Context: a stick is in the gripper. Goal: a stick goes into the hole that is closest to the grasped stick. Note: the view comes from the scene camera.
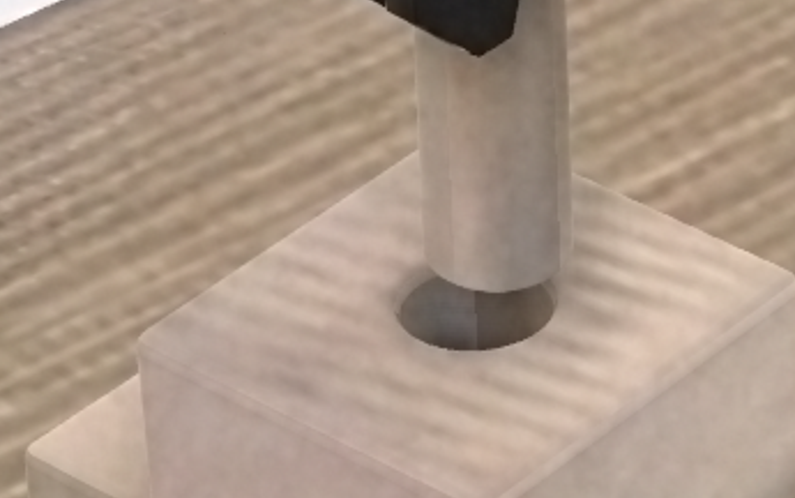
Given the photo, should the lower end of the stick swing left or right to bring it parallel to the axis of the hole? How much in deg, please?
1° right

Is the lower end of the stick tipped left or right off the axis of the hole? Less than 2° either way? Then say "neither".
neither

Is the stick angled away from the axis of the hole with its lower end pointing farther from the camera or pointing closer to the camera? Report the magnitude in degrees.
1° farther

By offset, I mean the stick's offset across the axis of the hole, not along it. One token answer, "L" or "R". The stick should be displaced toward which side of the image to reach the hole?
L

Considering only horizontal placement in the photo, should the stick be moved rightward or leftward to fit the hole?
It should be moved leftward.

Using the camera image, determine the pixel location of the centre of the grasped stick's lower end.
x=498, y=251

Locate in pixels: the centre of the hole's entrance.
x=475, y=299

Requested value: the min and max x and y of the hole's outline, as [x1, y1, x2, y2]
[397, 255, 554, 345]

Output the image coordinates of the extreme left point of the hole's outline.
x=397, y=304

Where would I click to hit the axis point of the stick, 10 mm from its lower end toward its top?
x=493, y=116

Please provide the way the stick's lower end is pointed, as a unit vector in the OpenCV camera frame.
[0.03, 0.83, 0.55]

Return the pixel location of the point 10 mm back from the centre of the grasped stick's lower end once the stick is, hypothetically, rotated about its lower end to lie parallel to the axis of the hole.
x=490, y=114

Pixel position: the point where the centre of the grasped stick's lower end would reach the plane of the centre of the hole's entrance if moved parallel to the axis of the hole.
x=501, y=297
